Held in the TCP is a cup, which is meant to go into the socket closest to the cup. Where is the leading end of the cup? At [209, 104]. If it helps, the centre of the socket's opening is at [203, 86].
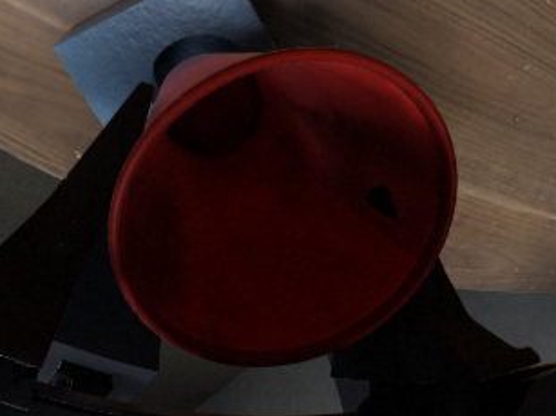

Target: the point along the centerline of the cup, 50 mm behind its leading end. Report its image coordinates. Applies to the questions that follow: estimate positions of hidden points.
[227, 129]
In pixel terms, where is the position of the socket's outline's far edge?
[205, 134]
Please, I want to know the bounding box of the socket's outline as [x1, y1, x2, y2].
[148, 34, 258, 134]
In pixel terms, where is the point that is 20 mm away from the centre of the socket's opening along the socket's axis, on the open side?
[204, 104]
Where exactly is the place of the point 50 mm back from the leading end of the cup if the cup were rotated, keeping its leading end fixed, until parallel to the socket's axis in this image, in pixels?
[212, 160]
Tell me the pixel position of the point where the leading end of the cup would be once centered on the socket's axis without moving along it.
[204, 96]
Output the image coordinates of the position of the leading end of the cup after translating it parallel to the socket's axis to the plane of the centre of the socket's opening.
[209, 94]
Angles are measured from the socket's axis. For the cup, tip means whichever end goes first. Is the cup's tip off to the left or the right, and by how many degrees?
The left, 7.0°
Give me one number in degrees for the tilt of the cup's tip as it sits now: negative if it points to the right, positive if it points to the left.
+7.0°
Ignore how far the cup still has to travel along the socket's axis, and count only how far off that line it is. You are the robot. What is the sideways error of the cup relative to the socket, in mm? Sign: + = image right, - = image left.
+3 mm
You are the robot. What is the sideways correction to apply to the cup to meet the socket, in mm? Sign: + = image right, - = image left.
-3 mm
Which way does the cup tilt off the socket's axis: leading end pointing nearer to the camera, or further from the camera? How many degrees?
Further, 15.0 deg
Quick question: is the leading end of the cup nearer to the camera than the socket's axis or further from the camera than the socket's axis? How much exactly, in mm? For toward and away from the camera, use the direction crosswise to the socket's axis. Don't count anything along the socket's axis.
Further, 4 mm
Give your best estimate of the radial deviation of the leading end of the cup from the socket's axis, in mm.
5 mm
